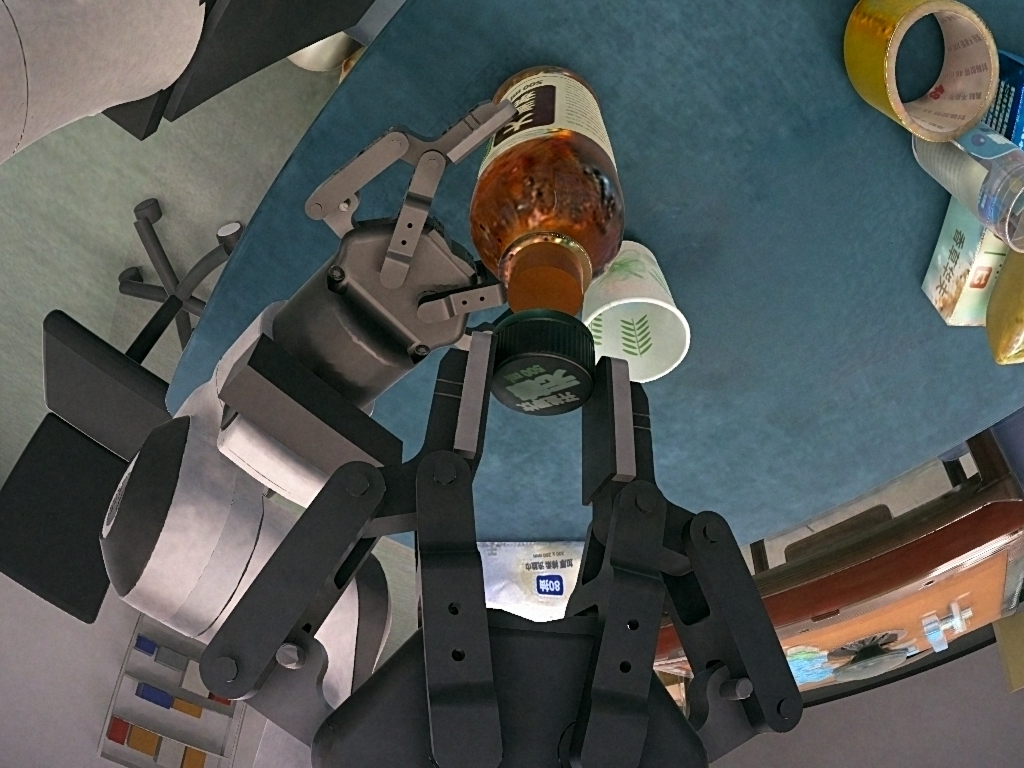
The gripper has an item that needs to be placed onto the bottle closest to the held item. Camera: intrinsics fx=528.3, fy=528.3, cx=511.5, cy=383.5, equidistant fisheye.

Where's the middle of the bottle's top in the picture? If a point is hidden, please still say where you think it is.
(544, 298)
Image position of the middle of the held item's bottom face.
(542, 344)
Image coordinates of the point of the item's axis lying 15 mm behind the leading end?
(540, 385)
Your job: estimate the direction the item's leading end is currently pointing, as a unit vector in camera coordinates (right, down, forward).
[0.07, -0.80, 0.59]
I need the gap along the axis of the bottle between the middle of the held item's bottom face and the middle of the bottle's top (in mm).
23.0 mm
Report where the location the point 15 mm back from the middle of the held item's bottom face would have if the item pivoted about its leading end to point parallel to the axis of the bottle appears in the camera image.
(540, 380)
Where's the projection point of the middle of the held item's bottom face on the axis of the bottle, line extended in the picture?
(541, 344)
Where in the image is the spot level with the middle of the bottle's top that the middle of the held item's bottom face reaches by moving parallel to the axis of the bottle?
(545, 298)
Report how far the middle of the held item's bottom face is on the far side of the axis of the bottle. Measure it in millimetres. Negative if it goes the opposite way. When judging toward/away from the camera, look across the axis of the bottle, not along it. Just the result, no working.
0.0
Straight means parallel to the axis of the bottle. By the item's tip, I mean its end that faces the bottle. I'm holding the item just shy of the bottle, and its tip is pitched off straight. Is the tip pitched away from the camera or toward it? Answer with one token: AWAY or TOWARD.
TOWARD
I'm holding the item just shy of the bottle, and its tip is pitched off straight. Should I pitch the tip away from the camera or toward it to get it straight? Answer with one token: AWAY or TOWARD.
AWAY
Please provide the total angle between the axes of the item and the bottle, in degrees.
8°
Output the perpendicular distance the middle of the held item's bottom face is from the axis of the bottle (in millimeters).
0.2 mm
